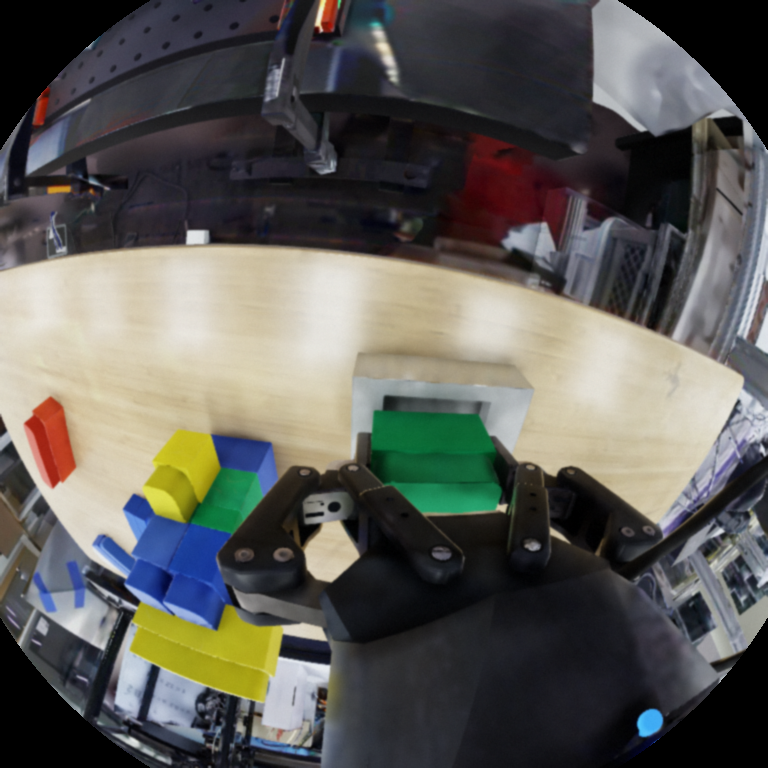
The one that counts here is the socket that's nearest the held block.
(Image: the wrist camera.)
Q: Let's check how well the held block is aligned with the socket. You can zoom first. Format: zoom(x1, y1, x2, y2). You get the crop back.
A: zoom(310, 380, 550, 620)
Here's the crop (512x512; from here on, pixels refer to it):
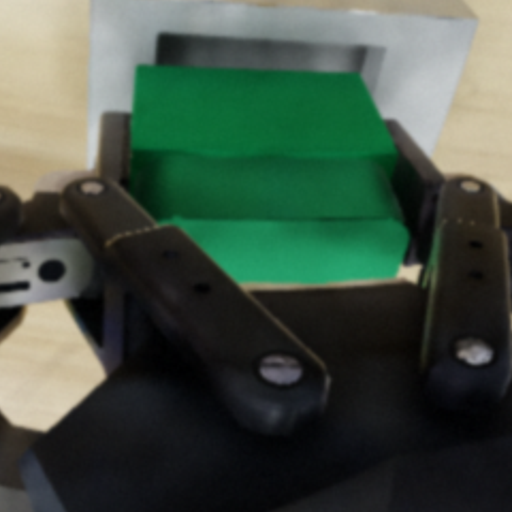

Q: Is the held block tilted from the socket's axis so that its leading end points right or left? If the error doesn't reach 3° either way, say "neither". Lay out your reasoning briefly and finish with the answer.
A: Leading end at (244, 116)
50 mm back along its center line: (267, 240)
If it were straight, that would be at (265, 248)
The difference has a component of 3.3 px right
At about 4.49 px/mm, that's 3.3 / 4.49 = 0.7 mm
Its rear end leans asin(0.7 / 50) = 1° that way, so its leading end points left
Final answer: neither

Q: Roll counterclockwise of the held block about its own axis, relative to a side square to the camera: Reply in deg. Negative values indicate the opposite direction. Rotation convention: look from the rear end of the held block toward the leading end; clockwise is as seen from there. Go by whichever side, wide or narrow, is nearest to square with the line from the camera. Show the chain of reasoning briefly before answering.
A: Across its leading end, its midline runs from (133, 112) to (350, 118)
Square to the camera, that would run from (136, 136) to (352, 94)
So it's rolled about 15° clockwise
Final answer: -15

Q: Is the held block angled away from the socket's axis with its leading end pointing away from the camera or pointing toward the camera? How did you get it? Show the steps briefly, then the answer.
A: If it were straight, the held block would be seen about 38° from end-on
It's seen about 35° from end-on
Its rear end leans 38 - 35 = 3° toward the camera, so its leading end points away from the camera
Final answer: away

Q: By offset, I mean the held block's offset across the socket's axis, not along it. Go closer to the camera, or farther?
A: Closer.

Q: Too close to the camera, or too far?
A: Too far.

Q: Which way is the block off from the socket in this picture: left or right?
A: left
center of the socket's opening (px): (266, 90)
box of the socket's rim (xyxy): [149, 32, 387, 140]
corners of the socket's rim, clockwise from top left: (157, 32), (387, 46), (360, 140), (149, 130)
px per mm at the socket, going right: 3.4
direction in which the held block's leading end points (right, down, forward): [0.01, -0.42, 0.91]
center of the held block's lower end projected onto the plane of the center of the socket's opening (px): (242, 102)
